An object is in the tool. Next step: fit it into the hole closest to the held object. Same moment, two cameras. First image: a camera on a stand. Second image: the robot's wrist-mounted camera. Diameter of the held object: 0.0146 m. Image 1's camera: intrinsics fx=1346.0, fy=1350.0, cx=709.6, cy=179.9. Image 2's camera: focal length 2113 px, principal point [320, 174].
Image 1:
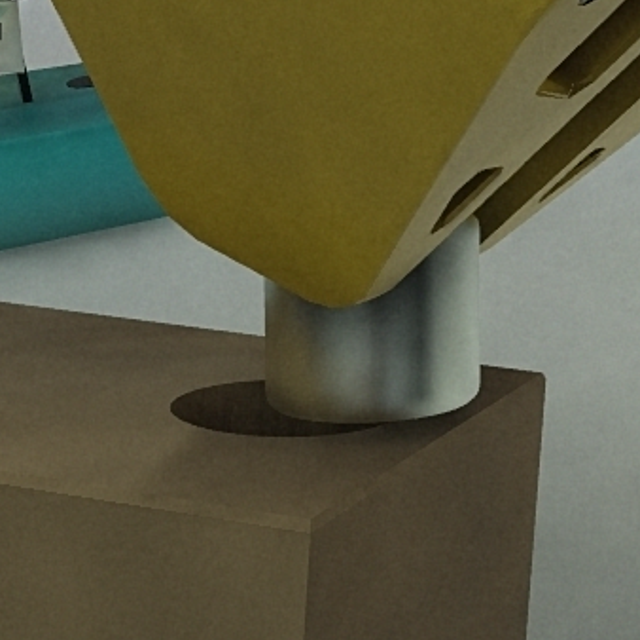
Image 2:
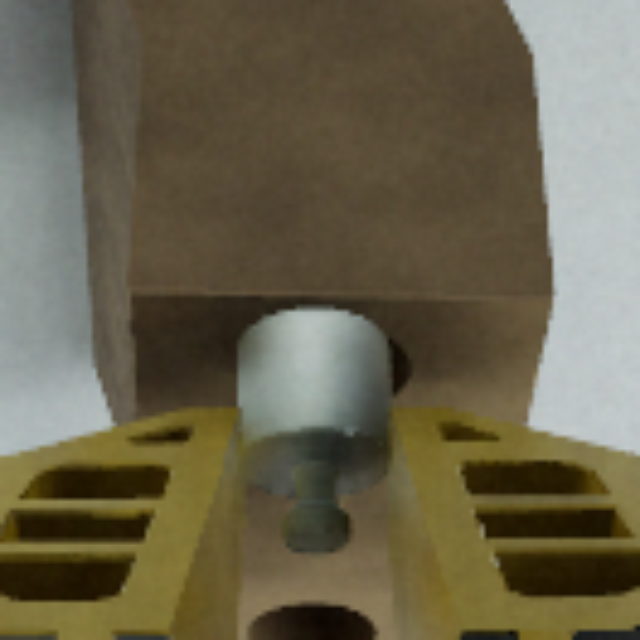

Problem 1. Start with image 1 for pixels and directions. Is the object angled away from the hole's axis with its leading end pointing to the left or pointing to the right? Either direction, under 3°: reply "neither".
Right
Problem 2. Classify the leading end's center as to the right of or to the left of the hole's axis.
Right
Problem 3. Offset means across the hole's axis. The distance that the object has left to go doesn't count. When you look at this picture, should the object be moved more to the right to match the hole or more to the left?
left
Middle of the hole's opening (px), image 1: [288, 406]
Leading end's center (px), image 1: [374, 399]
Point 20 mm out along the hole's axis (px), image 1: [305, 119]
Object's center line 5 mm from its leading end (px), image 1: [374, 329]
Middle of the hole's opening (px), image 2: [333, 370]
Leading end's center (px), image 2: [313, 344]
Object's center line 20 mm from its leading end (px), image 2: [316, 535]
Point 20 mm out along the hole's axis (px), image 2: [334, 551]
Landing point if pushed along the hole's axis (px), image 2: [313, 338]
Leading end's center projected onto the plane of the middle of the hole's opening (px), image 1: [374, 409]
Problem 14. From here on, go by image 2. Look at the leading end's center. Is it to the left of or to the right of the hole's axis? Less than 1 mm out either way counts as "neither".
Left
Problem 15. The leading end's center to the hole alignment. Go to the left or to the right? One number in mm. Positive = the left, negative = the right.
-1.9
